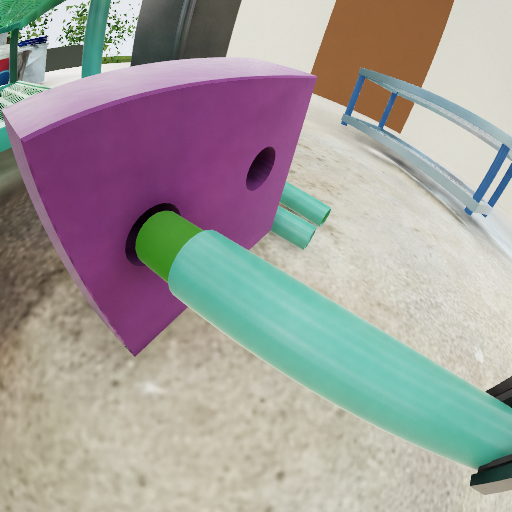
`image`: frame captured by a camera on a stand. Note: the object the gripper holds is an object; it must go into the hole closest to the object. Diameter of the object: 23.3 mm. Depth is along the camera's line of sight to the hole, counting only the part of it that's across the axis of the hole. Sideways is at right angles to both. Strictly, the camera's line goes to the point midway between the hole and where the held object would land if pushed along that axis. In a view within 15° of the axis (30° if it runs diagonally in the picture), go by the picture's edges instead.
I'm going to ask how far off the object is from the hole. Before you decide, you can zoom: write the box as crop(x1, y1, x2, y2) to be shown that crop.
crop(140, 120, 430, 410)
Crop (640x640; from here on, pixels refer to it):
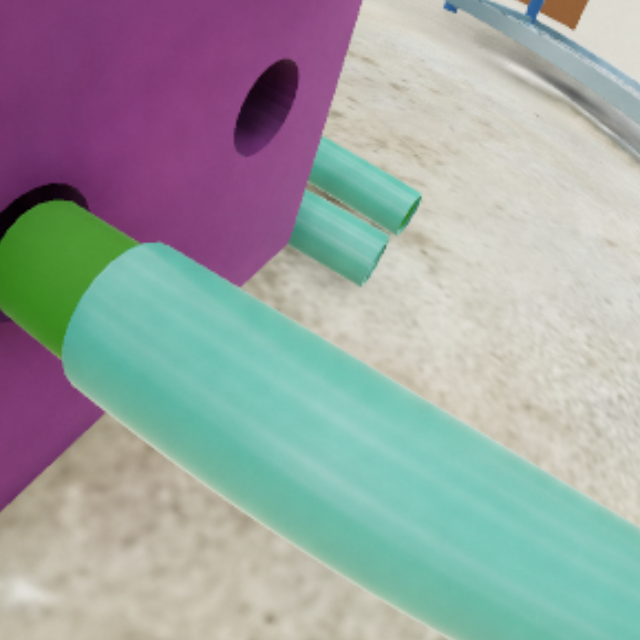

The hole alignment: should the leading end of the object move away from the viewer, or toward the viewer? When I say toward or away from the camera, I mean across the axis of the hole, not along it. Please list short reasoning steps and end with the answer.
Leading end at (38, 257), hole at (32, 255)
Gap along the axis ≈ 2.5 mm
Pushed straight in, it lands at (29, 249)
Its miss has a component of 6.5 px toward the viewer
Scale that way ≈ 3.74 px/mm
Offset = 6.5 / 3.74 = 1.7 mm
=> Away

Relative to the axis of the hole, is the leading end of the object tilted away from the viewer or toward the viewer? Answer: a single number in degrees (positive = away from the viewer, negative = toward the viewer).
3
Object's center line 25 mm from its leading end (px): (160, 342)
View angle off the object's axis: 52°
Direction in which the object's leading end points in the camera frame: [-0.82, -0.49, 0.30]
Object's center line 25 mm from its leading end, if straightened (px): (158, 350)
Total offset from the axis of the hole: 1.8 mm
